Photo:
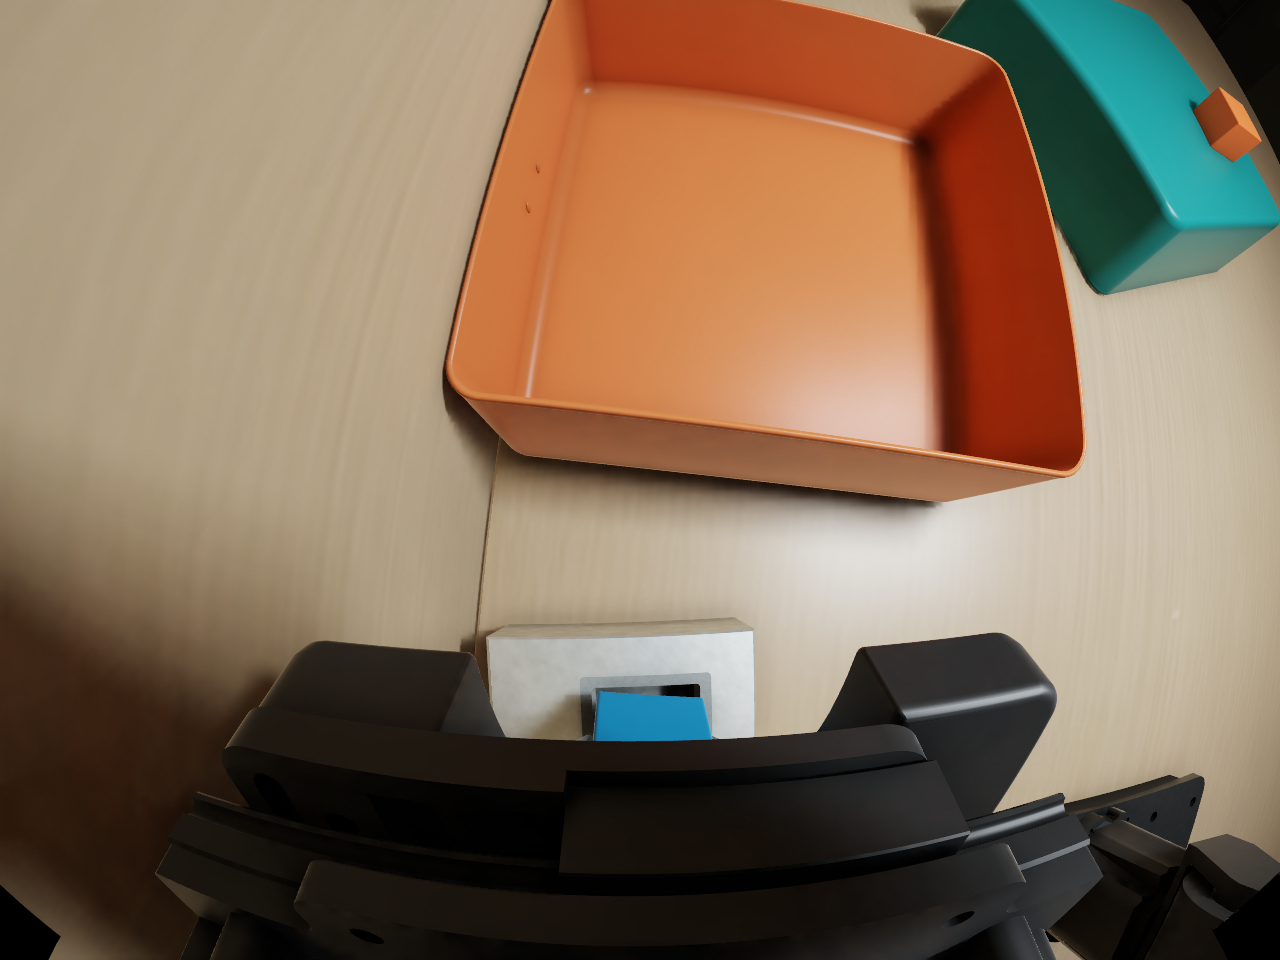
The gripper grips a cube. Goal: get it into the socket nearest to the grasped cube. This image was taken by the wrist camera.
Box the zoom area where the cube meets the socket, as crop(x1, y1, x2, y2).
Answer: crop(550, 600, 740, 790)
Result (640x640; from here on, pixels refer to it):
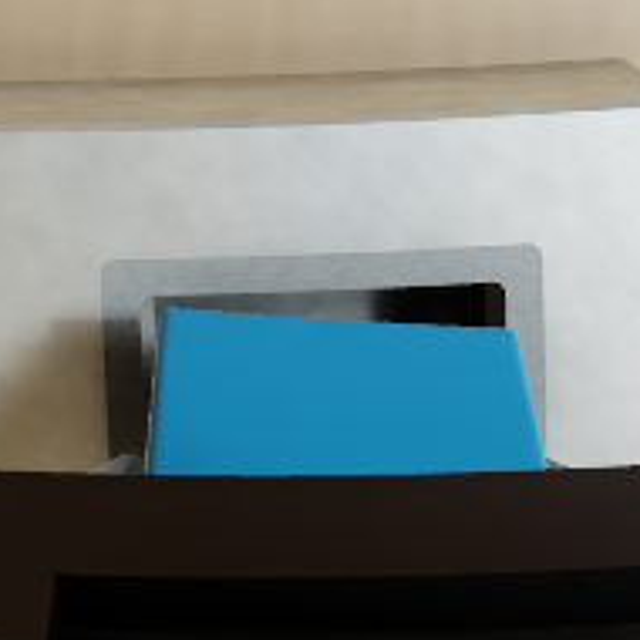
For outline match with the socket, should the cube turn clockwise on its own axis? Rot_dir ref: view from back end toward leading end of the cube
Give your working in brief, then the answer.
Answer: Across its leading end, its midline runs from (149, 444) to (494, 464)
Matched to the socket, that would run from (149, 461) to (495, 448)
So it's rolled about 7° clockwise
So: no
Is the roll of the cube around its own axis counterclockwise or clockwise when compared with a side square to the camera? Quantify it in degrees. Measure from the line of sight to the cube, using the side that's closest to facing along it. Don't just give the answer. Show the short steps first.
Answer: Across its leading end, its midline runs from (149, 444) to (494, 464)
Square to the camera, that would run from (150, 463) to (495, 446)
So it's rolled about 8° clockwise
So: clockwise, 8 degrees
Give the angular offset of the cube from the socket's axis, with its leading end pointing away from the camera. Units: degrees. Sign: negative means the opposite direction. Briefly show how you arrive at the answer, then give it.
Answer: If it were straight, the cube would be seen about 18° from end-on
It's seen about 35° from end-on
Its back end leans 35 - 18 = 17° farther from the camera, so its leading end points closer to the camera
So: -17
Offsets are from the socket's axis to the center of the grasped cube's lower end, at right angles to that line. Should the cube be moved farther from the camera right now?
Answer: Yes
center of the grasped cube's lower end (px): (323, 457)
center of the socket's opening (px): (328, 460)
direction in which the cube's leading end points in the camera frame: [-0.02, -0.17, 0.99]
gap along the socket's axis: 8.3 mm
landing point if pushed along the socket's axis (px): (320, 429)
